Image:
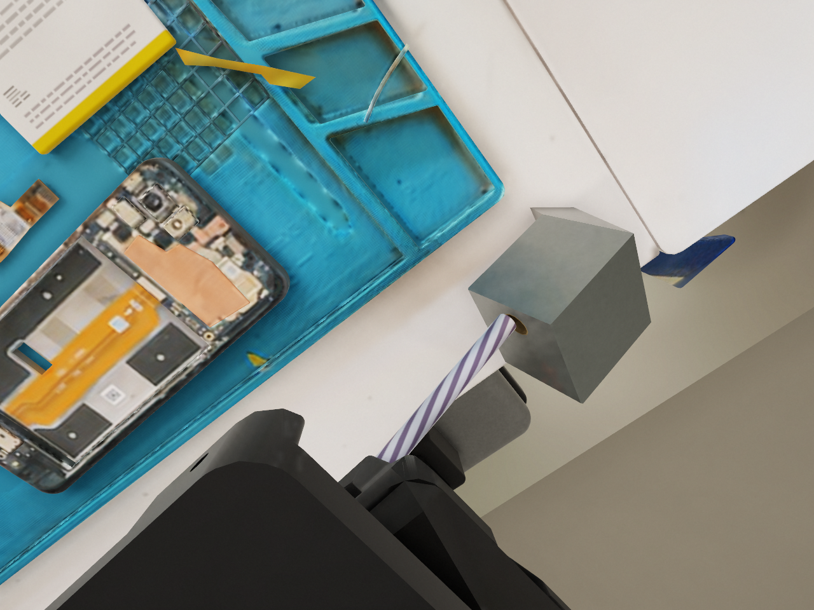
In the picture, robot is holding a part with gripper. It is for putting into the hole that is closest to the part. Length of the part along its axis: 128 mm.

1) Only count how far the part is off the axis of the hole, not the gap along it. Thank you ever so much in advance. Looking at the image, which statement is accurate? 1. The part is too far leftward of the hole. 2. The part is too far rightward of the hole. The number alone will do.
1
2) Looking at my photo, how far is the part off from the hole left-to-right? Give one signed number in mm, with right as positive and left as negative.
-2.9 mm
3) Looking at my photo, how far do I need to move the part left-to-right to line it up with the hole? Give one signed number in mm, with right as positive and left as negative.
+2.9 mm
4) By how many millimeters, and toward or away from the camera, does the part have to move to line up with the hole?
3.3 mm away from the camera.
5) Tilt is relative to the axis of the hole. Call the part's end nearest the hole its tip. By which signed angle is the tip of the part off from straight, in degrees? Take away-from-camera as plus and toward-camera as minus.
+3°
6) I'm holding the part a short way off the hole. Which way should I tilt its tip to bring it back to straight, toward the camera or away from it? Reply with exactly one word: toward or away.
toward
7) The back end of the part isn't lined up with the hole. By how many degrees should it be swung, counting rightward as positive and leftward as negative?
-2°
